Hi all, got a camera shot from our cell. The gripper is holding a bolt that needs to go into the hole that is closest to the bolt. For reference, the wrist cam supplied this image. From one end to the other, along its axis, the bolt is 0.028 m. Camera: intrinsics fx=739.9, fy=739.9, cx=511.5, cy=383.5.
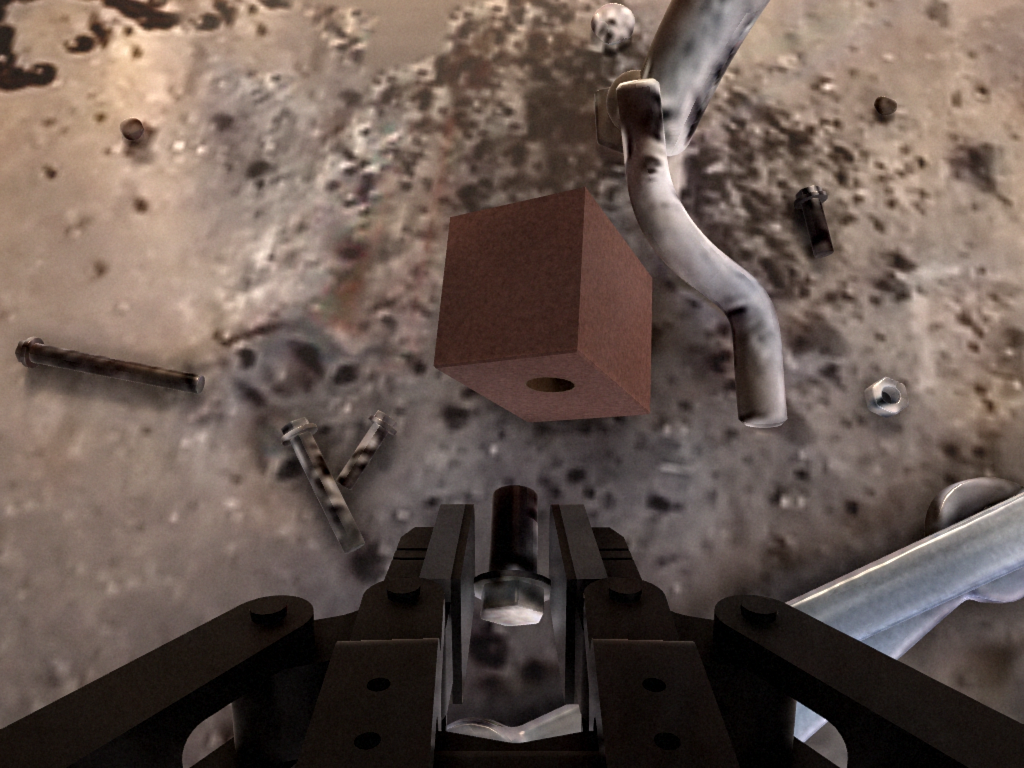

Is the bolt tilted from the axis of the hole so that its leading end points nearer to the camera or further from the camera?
Further
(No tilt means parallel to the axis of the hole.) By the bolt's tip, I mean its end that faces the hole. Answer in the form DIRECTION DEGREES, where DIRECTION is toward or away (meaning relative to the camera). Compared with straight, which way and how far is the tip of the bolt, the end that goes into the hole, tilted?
away 18.3
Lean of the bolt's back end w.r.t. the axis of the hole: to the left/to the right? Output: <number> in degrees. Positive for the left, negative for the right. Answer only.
-1.5
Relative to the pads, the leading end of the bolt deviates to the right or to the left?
Right
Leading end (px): [515, 494]
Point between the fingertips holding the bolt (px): [512, 562]
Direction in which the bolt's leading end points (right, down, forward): [0.05, -0.80, 0.59]
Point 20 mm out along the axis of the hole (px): [545, 467]
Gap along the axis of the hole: 27.3 mm
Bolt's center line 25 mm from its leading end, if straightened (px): [506, 610]
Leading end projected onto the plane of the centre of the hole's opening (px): [523, 380]
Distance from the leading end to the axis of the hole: 6.7 mm
